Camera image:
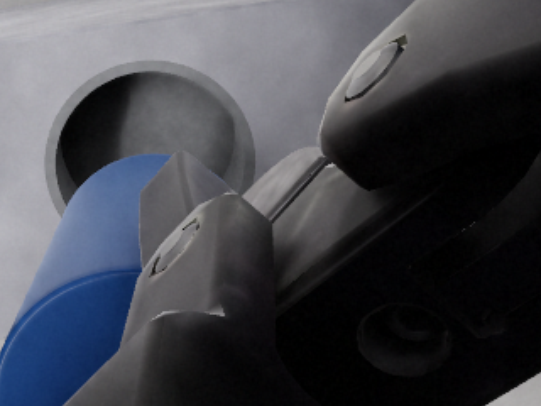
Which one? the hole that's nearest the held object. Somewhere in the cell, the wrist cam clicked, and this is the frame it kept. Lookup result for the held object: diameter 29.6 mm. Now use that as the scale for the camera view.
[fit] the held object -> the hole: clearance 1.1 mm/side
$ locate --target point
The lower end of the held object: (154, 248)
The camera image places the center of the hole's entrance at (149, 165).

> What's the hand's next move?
Tilt the held object's rear end 3 deg to the right and 5 deg further from the camera, pivoting on its leading end. Move the held object 6.9 mm nearer to the camera. Then slide it straight in.

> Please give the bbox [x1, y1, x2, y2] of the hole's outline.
[56, 72, 244, 253]

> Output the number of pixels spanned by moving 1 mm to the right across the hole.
5.9

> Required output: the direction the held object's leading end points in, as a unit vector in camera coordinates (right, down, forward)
[0.08, -0.28, 0.96]

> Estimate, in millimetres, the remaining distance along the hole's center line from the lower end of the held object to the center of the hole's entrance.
21.7 mm

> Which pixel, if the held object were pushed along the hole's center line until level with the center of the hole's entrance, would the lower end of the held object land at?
(150, 204)
